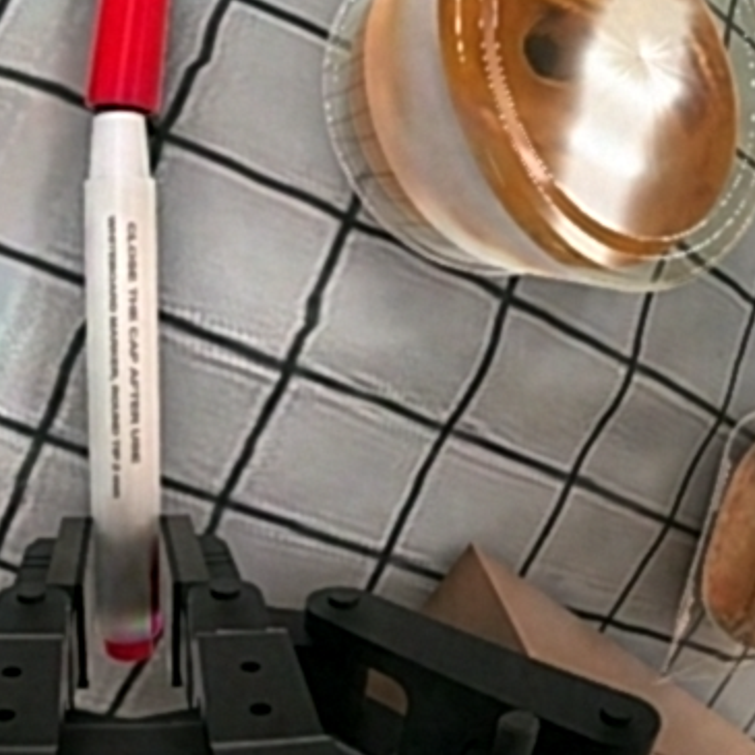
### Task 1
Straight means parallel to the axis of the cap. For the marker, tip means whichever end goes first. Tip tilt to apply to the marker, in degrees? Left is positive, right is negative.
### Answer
-7°

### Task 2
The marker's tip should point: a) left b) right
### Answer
b

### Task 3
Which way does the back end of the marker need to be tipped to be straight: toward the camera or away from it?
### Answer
The back end needs to be tipped away from the camera.

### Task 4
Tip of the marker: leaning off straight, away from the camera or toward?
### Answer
Away

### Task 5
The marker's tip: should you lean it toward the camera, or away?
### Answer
toward
